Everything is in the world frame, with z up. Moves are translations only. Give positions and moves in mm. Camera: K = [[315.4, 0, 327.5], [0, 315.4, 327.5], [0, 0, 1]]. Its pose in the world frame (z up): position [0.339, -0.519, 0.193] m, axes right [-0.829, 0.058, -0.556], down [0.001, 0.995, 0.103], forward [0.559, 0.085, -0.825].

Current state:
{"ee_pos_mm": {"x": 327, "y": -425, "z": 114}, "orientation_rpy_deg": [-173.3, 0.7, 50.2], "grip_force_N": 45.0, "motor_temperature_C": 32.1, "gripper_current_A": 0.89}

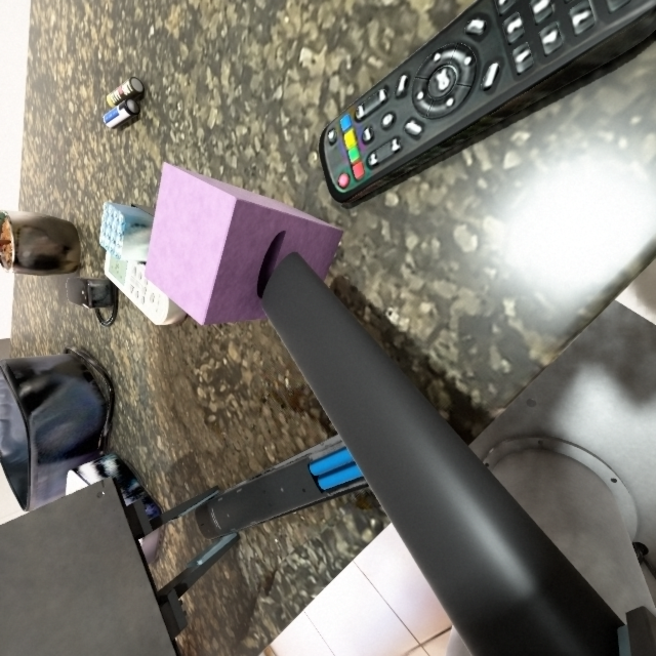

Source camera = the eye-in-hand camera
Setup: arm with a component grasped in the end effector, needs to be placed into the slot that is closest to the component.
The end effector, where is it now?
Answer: {"x": 327, "y": -425, "z": 114}
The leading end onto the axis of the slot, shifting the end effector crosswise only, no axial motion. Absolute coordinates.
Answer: {"x": 324, "y": -430, "z": 115}
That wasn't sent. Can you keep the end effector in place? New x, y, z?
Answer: {"x": 327, "y": -425, "z": 114}
